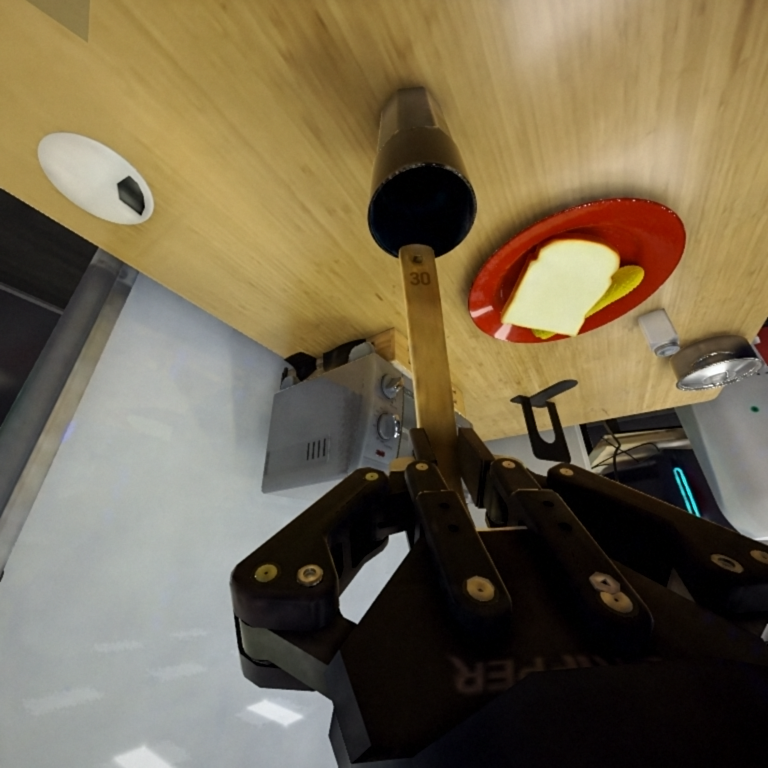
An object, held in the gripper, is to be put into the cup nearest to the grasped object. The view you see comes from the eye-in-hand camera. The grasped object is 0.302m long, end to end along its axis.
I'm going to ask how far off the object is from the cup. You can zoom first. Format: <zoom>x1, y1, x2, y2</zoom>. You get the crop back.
<zoom>310, 140, 540, 370</zoom>
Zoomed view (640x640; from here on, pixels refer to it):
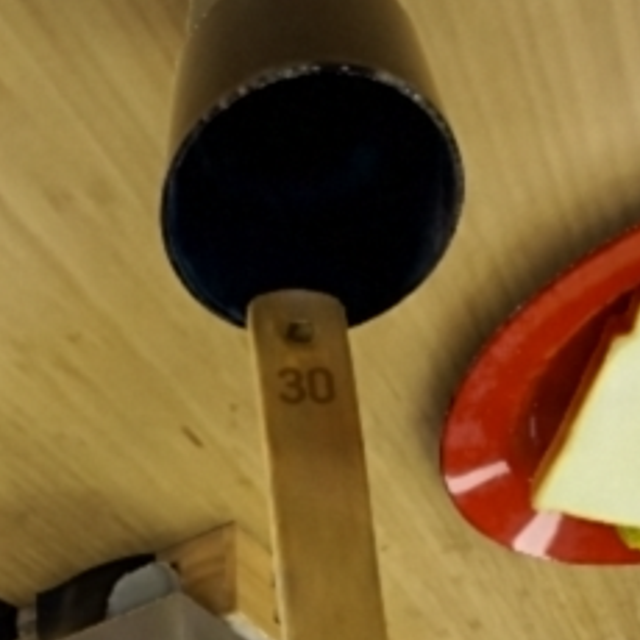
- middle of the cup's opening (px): (310, 221)
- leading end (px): (291, 301)
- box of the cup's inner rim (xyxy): [166, 73, 457, 334]
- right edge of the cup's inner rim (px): (457, 197)
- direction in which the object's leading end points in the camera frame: [-0.04, -0.89, 0.46]
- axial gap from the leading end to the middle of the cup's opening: 17 mm
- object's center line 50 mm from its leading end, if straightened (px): (304, 452)
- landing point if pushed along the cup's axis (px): (287, 257)
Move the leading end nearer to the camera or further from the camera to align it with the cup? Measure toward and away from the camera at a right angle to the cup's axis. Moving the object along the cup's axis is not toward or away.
nearer
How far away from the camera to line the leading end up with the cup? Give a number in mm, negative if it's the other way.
-10
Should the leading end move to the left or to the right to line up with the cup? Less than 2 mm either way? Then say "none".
right
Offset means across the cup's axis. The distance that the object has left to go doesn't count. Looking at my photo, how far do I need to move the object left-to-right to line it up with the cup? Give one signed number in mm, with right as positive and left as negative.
+7 mm
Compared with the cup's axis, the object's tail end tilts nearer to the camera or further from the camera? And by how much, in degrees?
0°
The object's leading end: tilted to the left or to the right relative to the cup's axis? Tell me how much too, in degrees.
left, 1°
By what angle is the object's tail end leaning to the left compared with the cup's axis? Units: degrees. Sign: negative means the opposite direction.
-1
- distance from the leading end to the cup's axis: 12 mm
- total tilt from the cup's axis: 1°
